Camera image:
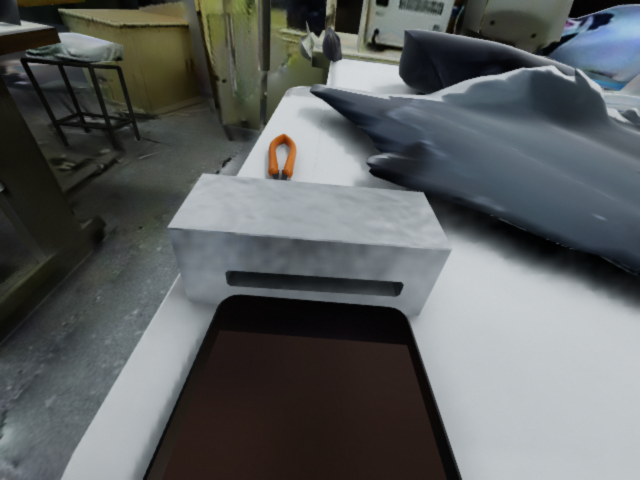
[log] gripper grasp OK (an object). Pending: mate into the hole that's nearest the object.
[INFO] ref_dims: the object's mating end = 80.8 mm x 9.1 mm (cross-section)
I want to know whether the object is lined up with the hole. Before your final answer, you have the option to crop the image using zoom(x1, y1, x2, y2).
zoom(110, 130, 460, 480)
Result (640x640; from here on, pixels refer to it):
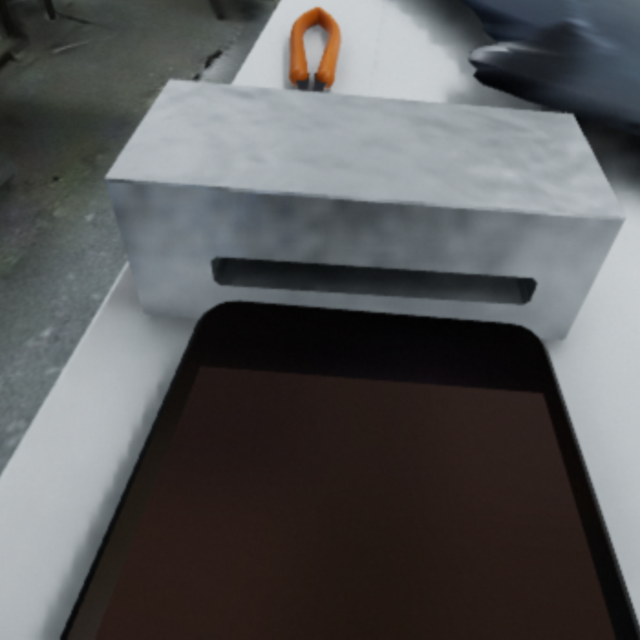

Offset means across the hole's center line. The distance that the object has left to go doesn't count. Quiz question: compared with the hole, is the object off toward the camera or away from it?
Away from it

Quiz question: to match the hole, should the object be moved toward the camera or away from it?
Toward it

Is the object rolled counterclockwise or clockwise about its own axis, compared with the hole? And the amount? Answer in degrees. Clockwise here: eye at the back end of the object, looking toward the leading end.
clockwise, 0.3°

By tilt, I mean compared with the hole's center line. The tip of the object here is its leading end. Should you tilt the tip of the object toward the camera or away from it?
toward

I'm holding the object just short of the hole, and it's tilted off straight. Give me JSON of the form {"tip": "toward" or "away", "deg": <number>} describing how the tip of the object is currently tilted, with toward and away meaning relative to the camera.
{"tip": "away", "deg": 8.9}

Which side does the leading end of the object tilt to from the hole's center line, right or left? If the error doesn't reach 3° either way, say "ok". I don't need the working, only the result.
ok

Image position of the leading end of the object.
[374, 321]

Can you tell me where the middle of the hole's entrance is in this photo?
[375, 281]

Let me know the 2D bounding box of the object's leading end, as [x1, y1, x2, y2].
[222, 294, 526, 347]

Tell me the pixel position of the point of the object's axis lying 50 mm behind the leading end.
[367, 532]

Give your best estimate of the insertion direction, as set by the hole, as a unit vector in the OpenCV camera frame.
[0.00, -0.64, 0.77]

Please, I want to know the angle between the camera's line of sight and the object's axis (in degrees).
43.0°

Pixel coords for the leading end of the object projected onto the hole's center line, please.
[375, 312]

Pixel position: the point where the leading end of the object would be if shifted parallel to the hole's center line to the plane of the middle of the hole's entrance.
[375, 291]

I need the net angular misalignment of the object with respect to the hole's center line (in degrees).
8.9°
